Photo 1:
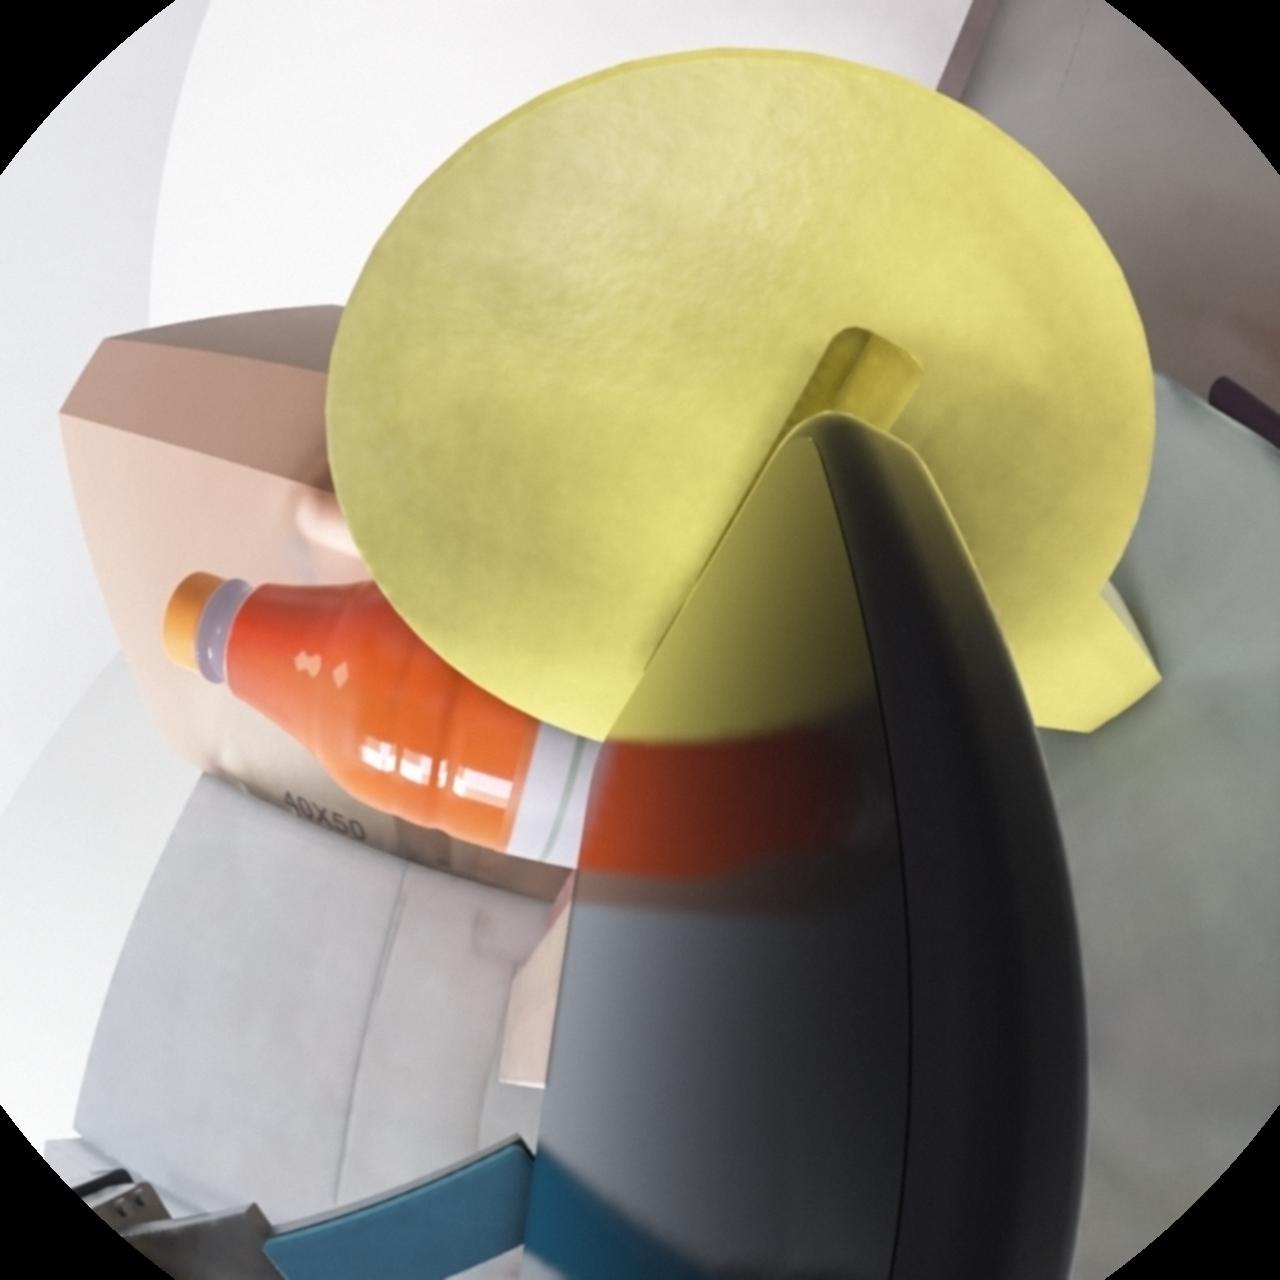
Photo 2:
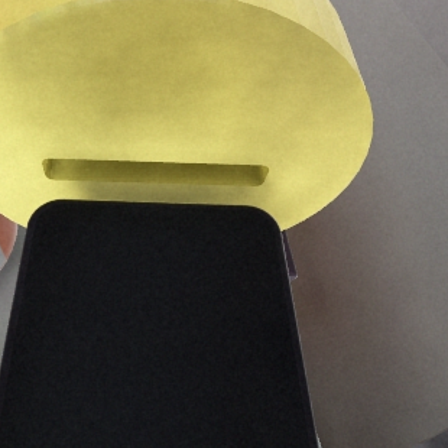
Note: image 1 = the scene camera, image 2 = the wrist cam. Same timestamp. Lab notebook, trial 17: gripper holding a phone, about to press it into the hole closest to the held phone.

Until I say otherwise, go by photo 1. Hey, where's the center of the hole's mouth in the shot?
(754, 556)
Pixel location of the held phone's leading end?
(701, 636)
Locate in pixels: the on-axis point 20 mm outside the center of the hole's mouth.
(761, 655)
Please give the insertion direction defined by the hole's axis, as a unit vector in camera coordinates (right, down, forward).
[0.10, -0.77, 0.63]
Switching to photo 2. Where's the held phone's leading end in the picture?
(155, 207)
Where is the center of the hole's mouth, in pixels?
(155, 172)
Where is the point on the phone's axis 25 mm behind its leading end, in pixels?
(154, 282)
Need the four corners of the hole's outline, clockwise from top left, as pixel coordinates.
(40, 157), (271, 165), (262, 186), (46, 179)
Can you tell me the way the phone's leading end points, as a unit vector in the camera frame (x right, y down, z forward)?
[0.01, -0.82, 0.57]
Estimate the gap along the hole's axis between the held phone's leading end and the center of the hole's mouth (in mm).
19
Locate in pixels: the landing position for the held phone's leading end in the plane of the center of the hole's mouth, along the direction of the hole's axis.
(155, 158)
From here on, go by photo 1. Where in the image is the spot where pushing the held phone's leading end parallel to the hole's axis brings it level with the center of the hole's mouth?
(703, 542)
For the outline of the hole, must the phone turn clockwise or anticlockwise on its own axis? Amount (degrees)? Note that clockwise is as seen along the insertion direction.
0.5 deg anticlockwise
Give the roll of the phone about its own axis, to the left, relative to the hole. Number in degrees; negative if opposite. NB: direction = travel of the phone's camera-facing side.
-0.5
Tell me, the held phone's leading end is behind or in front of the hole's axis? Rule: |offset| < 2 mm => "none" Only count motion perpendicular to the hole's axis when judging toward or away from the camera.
In front
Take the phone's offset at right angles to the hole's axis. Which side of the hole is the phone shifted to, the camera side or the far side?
The camera side, 3 mm.
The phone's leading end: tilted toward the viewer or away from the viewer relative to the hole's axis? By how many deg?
0.1 deg away
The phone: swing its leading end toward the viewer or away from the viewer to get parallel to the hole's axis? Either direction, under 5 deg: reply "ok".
ok
